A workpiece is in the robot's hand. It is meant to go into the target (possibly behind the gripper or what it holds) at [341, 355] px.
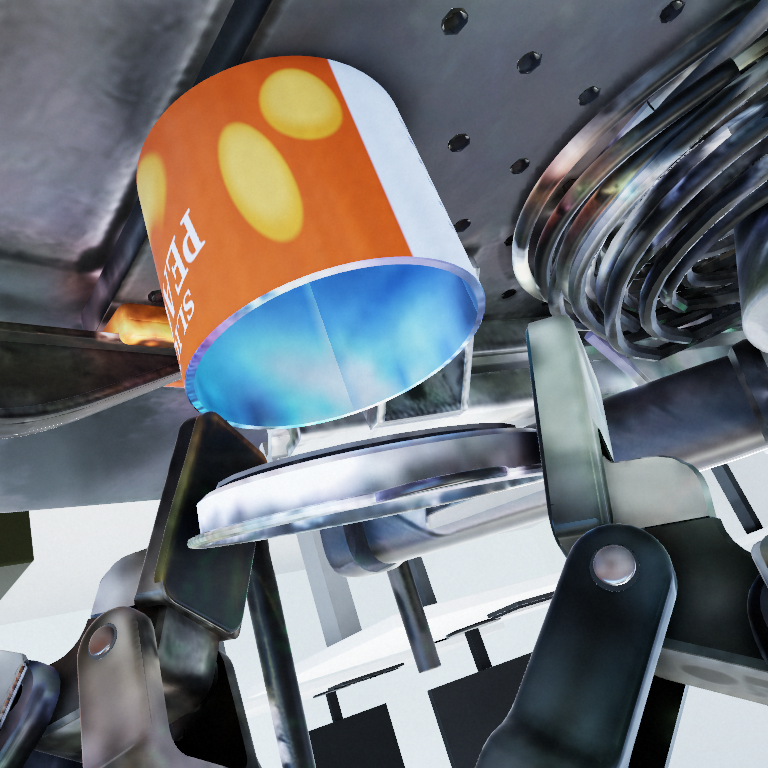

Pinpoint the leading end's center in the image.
(368, 460)
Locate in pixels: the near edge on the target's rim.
(315, 276)
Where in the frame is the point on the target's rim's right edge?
(478, 310)
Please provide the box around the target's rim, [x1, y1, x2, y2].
[193, 262, 477, 424]
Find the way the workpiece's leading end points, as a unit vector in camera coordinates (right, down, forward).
[-0.20, -0.96, 0.22]
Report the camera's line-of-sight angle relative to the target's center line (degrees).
62.9
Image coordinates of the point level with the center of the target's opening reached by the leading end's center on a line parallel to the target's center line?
(325, 329)
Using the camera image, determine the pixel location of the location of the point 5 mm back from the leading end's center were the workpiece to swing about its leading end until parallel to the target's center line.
(377, 486)
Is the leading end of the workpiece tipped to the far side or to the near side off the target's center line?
near side
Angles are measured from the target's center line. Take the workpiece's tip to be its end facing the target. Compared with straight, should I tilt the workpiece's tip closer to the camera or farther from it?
Farther from the camera.
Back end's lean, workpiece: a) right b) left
b
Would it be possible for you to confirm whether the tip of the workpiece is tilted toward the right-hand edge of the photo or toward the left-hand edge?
It is tilted toward the right-hand edge.
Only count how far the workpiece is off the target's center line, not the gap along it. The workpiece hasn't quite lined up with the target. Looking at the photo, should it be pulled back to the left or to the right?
It should be pulled back to the right.
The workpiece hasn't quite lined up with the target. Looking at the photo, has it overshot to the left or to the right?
It has overshot to the left.
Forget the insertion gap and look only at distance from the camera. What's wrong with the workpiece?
Too close to the camera.
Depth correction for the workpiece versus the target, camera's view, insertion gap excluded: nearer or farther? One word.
farther
